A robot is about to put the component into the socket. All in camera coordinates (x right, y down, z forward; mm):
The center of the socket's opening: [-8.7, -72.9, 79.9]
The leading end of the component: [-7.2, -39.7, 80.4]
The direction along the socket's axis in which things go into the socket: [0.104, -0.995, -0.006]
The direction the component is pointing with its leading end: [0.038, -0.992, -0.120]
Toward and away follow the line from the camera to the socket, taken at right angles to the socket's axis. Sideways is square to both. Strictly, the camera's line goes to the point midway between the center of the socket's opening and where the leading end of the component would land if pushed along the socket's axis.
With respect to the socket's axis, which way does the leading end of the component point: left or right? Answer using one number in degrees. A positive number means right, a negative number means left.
-5
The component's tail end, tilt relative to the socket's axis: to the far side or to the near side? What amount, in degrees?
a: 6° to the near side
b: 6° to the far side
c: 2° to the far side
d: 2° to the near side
b
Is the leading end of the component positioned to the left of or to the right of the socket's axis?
Right
